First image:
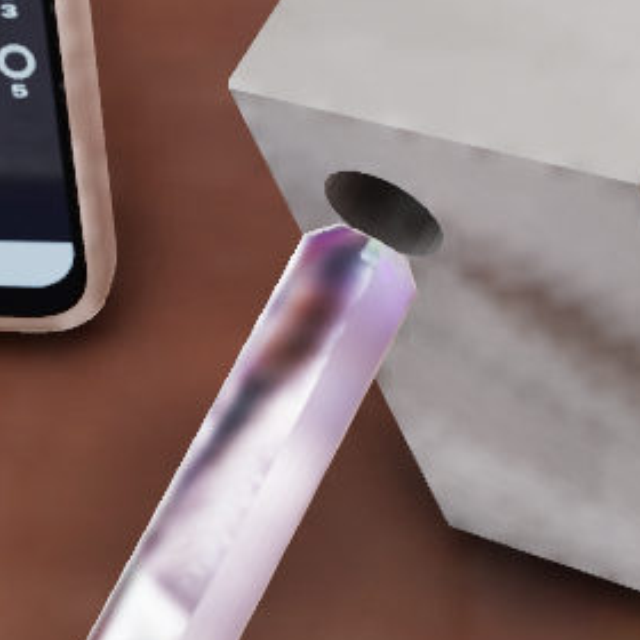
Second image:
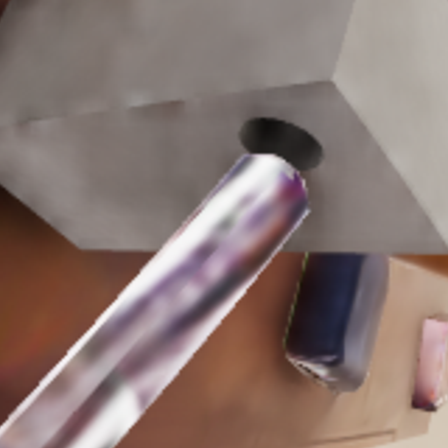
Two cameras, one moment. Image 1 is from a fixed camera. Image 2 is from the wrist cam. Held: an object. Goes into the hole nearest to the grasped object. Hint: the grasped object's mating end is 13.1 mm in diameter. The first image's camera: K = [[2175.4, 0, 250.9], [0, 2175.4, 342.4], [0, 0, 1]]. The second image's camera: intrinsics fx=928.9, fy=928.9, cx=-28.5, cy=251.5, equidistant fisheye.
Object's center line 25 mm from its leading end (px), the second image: (179, 298)
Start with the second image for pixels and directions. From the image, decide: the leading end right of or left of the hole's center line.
Right
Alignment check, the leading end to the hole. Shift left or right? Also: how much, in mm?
2 mm left
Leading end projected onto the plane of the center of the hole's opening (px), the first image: (391, 209)
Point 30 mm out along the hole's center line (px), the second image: (218, 322)
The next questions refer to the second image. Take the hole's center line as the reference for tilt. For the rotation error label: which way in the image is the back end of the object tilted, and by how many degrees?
Left, 19°
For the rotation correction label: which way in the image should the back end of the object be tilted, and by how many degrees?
Right, 19°
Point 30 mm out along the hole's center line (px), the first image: (244, 450)
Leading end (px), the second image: (284, 173)
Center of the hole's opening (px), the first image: (383, 214)
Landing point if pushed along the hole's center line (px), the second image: (291, 149)
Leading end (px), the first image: (372, 242)
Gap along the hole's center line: 4 mm
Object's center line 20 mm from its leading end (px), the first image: (280, 416)
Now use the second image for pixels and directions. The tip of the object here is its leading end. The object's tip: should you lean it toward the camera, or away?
away
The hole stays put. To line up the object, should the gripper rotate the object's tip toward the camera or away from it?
Rotate the tip 6° away from the camera.
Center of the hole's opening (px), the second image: (280, 145)
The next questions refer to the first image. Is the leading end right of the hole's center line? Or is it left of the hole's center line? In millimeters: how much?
0 mm
